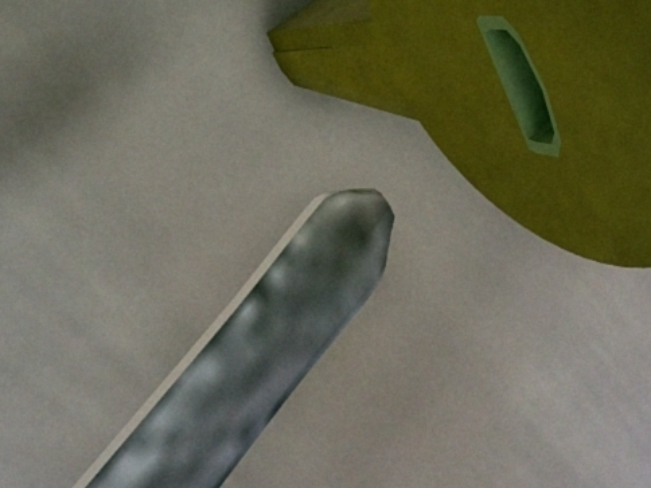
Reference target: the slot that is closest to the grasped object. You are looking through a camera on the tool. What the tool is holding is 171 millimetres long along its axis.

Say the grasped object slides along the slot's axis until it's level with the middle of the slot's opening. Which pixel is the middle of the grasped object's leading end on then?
(514, 97)
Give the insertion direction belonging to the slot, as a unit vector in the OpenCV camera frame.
[0.77, -0.59, 0.25]
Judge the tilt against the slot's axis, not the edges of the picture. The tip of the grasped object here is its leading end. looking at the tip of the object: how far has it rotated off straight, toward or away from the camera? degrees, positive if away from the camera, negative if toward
+12°
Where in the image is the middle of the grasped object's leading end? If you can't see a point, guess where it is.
(381, 204)
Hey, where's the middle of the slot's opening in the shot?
(524, 88)
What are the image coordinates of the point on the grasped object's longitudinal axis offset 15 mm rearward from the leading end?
(279, 333)
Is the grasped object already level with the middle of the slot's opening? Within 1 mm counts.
no
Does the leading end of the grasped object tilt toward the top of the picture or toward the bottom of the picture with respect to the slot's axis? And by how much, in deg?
11 degrees up
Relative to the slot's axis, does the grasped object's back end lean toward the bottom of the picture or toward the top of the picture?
down
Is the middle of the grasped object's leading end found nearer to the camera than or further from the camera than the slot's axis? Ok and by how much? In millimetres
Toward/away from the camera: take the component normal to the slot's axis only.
2.0 mm further
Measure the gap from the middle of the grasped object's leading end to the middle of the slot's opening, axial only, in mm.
16.1
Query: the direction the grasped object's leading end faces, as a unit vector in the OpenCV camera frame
[0.59, -0.67, 0.45]
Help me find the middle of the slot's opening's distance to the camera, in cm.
8.7 cm
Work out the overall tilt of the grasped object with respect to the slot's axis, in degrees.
16
